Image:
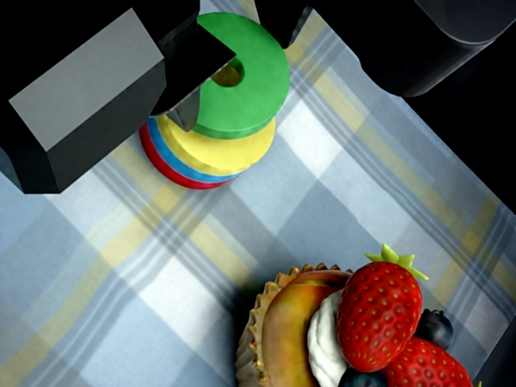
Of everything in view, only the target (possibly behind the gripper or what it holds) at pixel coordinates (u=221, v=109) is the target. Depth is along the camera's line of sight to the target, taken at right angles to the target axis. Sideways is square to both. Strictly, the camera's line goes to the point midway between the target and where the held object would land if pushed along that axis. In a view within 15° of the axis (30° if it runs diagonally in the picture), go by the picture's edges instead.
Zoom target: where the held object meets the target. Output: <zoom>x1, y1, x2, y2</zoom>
<zoom>100, 0, 330, 230</zoom>
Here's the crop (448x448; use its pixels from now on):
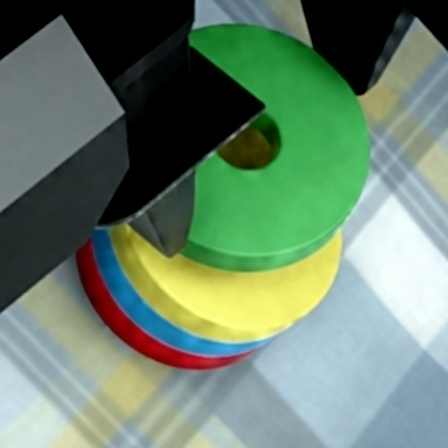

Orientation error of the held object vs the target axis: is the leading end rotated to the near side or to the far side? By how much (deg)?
11 degrees to the far side

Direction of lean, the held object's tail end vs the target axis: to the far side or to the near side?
Near side

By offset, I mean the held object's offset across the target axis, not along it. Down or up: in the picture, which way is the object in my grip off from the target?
up

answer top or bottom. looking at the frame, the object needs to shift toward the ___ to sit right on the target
bottom

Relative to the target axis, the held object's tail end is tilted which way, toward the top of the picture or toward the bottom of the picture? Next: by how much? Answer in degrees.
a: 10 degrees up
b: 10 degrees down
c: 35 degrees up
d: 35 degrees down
a

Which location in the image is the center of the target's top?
[235, 214]

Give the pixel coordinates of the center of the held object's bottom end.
[238, 156]

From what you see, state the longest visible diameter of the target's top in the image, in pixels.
246

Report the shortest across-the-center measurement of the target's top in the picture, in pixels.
201

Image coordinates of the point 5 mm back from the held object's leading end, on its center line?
[243, 144]

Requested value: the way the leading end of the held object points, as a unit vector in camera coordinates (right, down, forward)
[-0.21, 0.31, 0.93]

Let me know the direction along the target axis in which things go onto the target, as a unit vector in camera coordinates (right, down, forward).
[-0.46, 0.31, 0.83]

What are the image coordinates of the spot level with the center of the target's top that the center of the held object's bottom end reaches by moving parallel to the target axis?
[210, 182]

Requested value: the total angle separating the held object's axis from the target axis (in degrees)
15
